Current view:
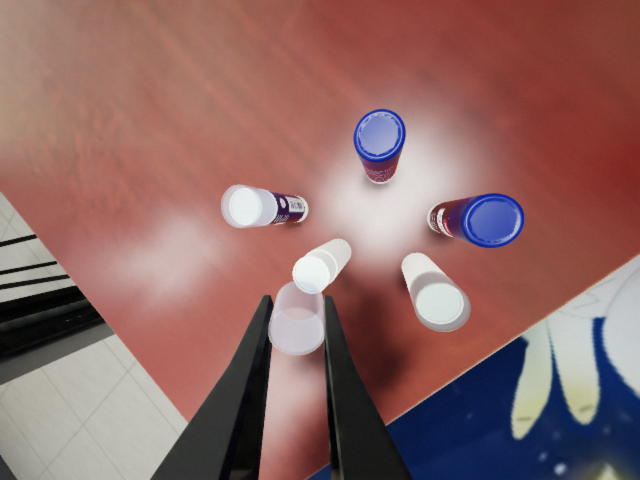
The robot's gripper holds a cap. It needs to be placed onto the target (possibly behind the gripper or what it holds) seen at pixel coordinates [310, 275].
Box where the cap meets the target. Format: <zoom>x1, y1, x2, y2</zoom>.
<zoom>240, 230, 370, 360</zoom>
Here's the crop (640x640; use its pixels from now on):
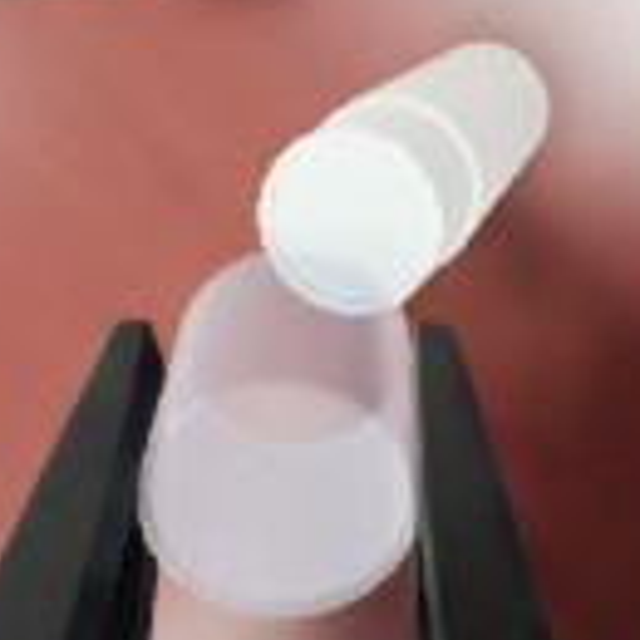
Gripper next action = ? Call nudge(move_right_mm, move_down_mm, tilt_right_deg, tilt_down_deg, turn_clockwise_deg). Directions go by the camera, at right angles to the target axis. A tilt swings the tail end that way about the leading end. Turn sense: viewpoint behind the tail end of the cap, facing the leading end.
nudge(1.8, -11.0, -16, -11, 0)
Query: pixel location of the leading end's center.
(294, 352)
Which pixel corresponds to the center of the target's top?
(347, 222)
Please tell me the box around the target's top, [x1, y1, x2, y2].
[258, 128, 440, 314]
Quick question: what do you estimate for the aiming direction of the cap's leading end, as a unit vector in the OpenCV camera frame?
[-0.02, -0.30, 0.95]
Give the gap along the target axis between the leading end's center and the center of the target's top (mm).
13.8 mm
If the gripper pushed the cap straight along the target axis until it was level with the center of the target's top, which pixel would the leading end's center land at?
(333, 311)
